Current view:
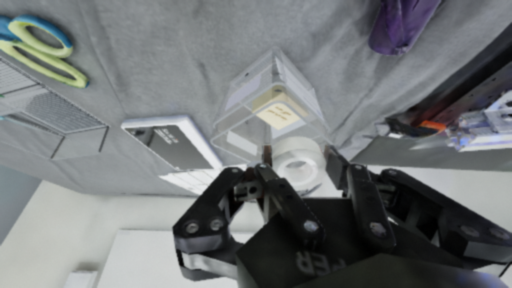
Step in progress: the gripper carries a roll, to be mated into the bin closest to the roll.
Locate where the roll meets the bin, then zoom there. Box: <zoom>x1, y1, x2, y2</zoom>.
<zoom>170, 0, 430, 260</zoom>
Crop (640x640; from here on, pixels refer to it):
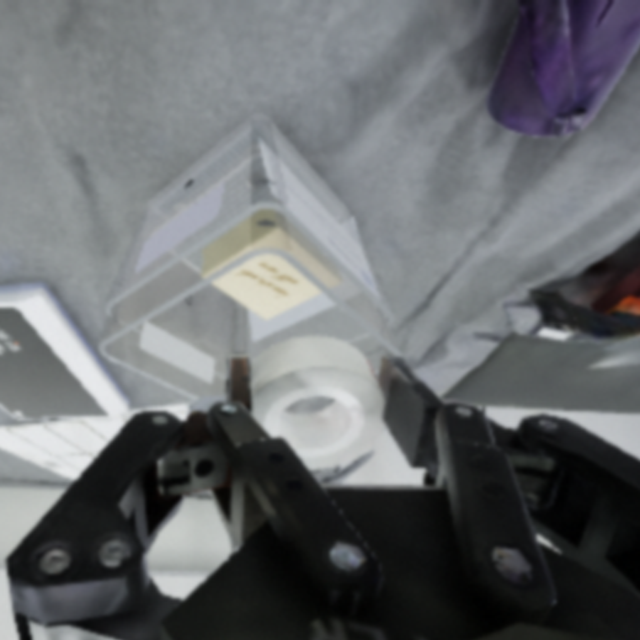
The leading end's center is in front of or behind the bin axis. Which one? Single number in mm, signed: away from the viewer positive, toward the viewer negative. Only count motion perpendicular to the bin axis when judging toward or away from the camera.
-3
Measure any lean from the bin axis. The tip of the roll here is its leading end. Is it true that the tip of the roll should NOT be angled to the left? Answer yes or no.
yes
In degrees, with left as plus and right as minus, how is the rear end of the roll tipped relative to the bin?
-4°
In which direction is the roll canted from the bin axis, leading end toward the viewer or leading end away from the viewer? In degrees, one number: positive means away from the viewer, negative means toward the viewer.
22
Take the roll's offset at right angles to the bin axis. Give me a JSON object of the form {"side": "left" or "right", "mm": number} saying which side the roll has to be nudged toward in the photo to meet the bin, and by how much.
{"side": "left", "mm": 23}
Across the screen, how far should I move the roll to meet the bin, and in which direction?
23 mm to the left
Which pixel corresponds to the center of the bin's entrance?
[250, 356]
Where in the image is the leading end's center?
[306, 389]
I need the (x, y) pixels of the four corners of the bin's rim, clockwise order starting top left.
[96, 350], [270, 247], [402, 362], [238, 416]
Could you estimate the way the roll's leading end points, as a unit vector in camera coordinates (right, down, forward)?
[0.01, -0.60, 0.80]
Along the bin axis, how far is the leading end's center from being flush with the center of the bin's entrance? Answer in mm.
19 mm
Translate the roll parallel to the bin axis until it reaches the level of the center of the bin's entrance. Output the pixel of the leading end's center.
[302, 349]
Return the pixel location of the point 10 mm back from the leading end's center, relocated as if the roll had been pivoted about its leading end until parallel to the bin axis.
[308, 412]
